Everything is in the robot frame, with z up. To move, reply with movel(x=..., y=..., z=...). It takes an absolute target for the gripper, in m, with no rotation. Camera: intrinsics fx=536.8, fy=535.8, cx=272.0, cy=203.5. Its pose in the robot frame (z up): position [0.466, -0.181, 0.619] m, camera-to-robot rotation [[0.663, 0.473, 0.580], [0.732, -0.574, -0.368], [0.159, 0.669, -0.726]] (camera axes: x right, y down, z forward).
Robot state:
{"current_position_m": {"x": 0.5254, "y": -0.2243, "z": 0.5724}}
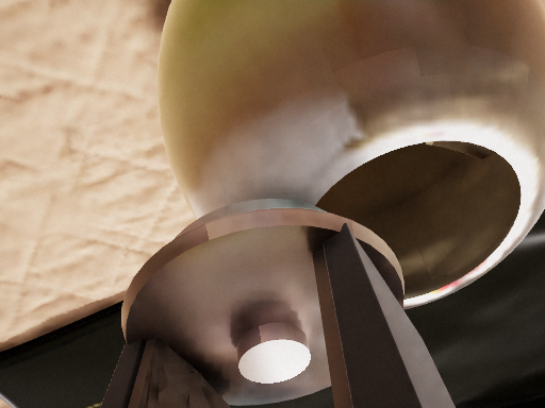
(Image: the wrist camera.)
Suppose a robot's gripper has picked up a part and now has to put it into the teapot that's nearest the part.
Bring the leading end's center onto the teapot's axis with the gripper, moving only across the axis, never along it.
movel(x=0.5392, y=-0.2006, z=0.5724)
